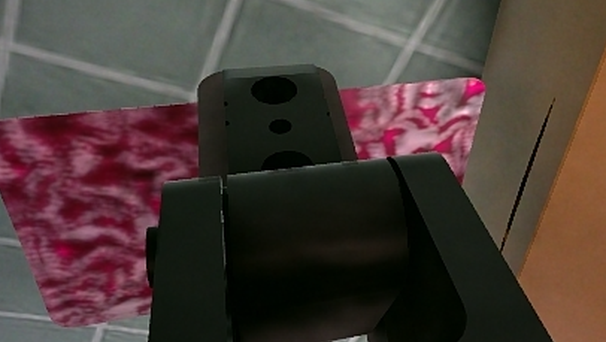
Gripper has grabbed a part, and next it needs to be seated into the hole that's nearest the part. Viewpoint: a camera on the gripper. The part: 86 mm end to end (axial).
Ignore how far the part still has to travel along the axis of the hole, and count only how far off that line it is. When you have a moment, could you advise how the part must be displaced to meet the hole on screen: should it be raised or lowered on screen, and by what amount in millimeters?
Lowered, 3.2 mm
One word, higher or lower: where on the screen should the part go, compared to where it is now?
lower
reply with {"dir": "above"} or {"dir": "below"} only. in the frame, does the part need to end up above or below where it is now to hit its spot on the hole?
{"dir": "below"}
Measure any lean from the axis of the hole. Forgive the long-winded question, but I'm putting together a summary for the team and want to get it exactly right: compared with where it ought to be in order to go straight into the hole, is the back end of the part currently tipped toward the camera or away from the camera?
Toward
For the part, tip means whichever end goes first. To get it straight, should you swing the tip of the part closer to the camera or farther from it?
closer
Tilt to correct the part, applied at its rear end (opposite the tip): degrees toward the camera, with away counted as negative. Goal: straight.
-6°
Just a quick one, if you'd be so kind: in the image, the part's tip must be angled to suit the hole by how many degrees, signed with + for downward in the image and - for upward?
+8°
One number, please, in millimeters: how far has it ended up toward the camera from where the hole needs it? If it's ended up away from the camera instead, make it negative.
+6.7 mm
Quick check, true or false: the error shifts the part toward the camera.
True
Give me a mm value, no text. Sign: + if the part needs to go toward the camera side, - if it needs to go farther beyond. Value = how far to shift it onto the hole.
-6.7
